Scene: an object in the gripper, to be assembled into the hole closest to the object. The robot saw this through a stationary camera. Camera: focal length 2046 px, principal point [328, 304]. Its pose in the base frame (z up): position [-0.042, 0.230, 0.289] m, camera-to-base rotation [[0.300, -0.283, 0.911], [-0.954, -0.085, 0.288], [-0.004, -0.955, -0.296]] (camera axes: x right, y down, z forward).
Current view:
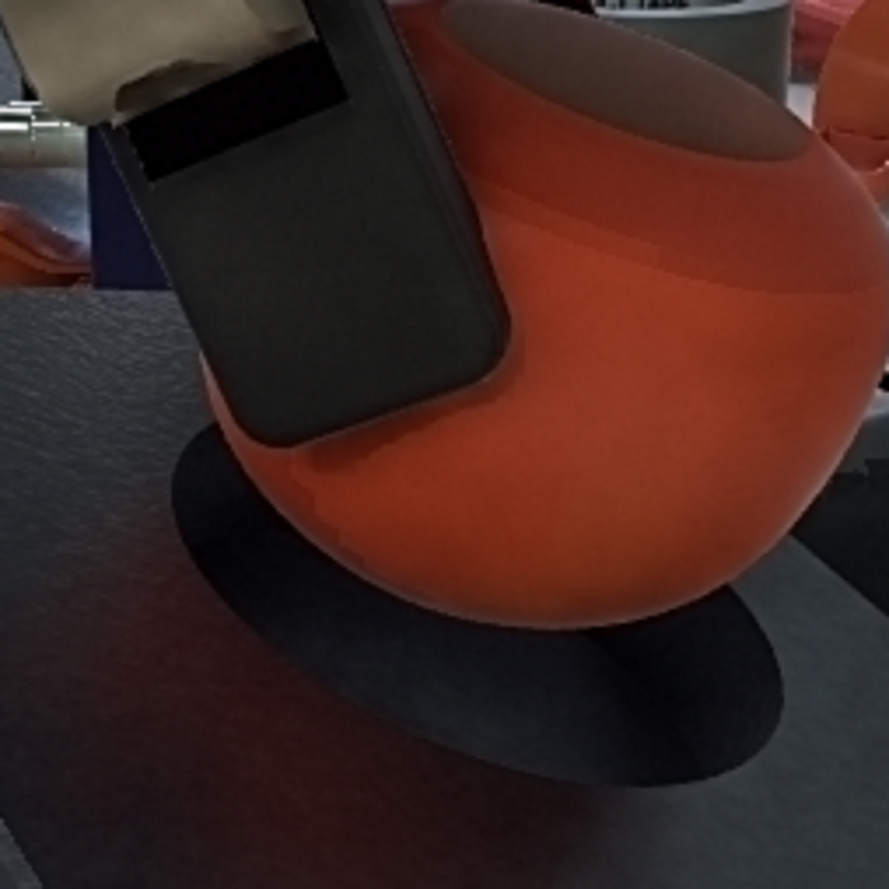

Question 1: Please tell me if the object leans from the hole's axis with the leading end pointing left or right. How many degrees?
right, 1.5°

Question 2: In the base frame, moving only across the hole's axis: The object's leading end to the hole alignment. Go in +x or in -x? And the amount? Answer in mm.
-x, 3.8 mm

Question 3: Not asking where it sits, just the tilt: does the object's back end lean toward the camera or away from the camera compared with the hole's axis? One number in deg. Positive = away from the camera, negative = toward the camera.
-1.1

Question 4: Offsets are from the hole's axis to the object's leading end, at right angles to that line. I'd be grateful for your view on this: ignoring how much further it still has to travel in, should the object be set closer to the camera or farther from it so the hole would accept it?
closer

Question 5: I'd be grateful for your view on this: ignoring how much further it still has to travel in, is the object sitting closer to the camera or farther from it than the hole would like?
farther

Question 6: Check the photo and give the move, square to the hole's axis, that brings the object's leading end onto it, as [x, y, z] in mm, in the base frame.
[-3.8, -4.5, -1.7]

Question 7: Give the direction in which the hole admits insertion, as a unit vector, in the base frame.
[0.00, 0.35, -0.94]

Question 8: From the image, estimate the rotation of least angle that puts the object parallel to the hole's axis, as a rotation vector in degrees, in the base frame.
[1, 1, 0]

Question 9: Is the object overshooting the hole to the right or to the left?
left

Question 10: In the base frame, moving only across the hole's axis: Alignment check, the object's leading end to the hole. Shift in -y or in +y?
-y

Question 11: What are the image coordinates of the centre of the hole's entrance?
[480, 570]

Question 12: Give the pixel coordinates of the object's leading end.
[443, 524]

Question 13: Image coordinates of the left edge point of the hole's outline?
[185, 442]

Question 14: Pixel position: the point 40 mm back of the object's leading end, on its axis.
[601, 113]

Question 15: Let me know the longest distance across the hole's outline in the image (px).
654 px

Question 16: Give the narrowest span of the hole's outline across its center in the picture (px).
306 px

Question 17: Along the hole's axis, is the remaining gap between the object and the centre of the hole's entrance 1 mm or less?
yes

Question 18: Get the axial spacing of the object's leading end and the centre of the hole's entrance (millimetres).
0.7 mm

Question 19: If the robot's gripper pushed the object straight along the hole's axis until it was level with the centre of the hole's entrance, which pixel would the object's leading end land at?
[441, 530]
